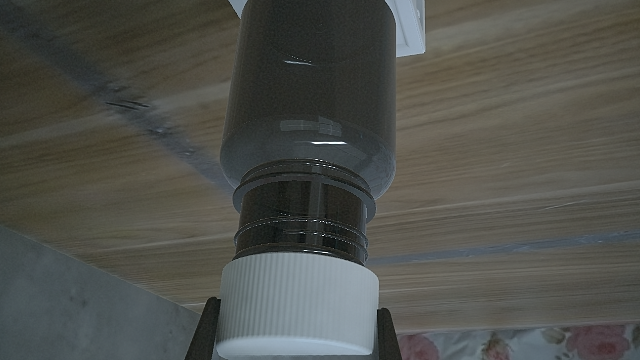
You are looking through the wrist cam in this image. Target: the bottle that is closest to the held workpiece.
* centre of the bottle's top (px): (298, 274)
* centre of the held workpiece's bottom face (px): (300, 278)
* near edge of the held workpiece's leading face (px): (302, 252)
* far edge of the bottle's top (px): (297, 293)
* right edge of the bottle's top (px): (367, 279)
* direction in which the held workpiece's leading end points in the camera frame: [0.05, -0.89, 0.44]
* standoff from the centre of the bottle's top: 1.8 mm
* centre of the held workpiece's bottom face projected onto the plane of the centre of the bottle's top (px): (301, 271)
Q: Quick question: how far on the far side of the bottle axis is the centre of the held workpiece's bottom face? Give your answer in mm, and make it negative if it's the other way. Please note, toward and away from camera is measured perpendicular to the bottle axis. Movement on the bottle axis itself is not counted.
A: -2.1
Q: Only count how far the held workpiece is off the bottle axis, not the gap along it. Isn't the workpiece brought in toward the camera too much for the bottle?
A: Yes
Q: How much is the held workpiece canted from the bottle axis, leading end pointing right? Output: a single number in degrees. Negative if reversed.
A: 0
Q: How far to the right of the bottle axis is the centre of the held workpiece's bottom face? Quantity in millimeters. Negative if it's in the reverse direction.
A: 0.5
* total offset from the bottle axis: 2.1 mm
